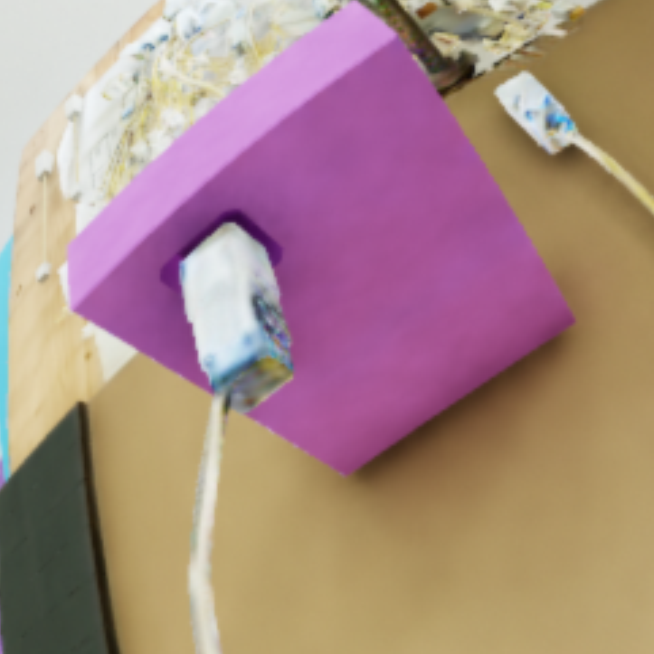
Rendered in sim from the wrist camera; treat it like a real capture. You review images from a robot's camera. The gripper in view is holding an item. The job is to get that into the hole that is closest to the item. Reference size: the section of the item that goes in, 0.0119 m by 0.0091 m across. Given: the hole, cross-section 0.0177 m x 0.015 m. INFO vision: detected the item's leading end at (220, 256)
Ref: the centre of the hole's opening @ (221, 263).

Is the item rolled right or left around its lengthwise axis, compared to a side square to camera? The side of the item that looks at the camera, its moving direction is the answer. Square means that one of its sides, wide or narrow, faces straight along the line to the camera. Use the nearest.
left
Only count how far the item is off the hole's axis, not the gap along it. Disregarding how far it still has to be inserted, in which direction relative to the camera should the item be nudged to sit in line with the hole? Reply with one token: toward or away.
away
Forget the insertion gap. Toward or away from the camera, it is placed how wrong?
Too much toward the camera
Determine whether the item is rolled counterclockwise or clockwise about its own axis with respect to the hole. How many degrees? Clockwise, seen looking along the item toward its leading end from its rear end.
counterclockwise, 1.5 deg
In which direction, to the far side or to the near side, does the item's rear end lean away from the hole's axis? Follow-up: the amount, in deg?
near side, 1.3 deg
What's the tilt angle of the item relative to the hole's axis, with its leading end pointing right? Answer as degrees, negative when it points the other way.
0.9
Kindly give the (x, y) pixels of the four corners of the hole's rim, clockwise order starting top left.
(152, 275), (233, 204), (289, 254), (212, 318)
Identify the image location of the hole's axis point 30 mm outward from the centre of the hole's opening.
(262, 385)
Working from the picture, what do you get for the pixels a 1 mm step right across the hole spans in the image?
6.1
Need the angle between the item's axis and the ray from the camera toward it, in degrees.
34.3 deg
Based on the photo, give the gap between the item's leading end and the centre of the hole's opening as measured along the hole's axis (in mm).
5.8 mm
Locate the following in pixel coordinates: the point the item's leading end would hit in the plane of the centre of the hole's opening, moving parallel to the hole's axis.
(214, 236)
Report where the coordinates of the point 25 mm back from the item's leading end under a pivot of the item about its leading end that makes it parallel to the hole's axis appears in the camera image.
(255, 361)
